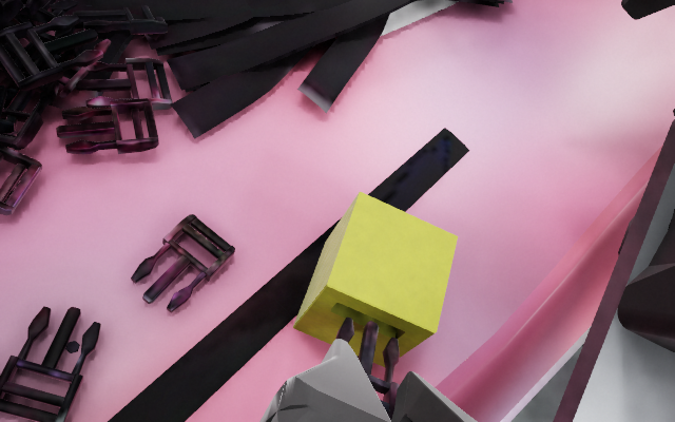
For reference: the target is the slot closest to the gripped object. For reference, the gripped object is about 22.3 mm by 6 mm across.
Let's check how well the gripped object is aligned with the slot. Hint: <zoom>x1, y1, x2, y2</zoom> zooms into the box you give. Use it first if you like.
<zoom>300, 260, 440, 400</zoom>
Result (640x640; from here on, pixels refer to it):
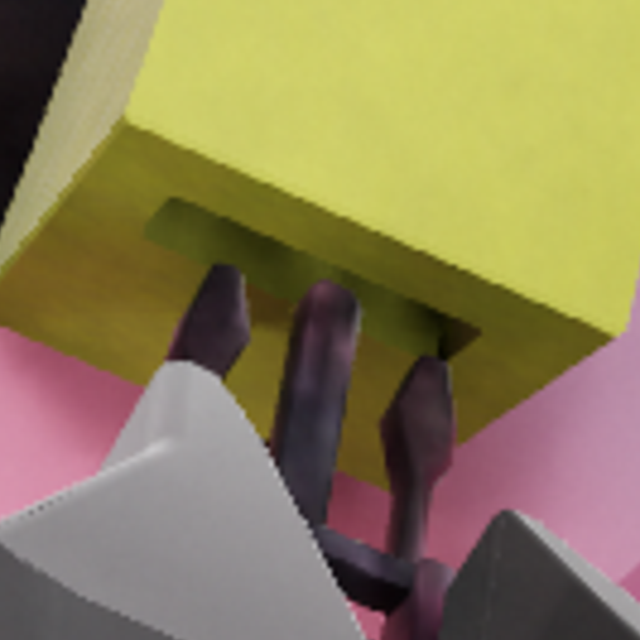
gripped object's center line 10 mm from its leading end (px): (311, 405)
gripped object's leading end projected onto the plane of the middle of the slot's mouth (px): (335, 281)
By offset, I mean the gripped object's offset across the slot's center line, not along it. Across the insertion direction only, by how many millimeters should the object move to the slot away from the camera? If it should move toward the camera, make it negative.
+2 mm
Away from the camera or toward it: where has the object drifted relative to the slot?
Toward it
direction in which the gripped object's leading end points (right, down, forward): [0.18, -0.61, 0.77]
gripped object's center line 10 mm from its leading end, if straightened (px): (294, 421)
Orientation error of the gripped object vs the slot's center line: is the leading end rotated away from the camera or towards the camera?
away
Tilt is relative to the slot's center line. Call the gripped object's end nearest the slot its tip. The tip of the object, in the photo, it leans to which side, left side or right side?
left
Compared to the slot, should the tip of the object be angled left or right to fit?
Right.
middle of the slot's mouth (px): (308, 282)
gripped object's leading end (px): (331, 295)
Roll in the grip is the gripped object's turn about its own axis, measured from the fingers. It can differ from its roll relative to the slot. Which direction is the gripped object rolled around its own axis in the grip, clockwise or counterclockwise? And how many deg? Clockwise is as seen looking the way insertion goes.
0°
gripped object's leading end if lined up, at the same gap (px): (304, 297)
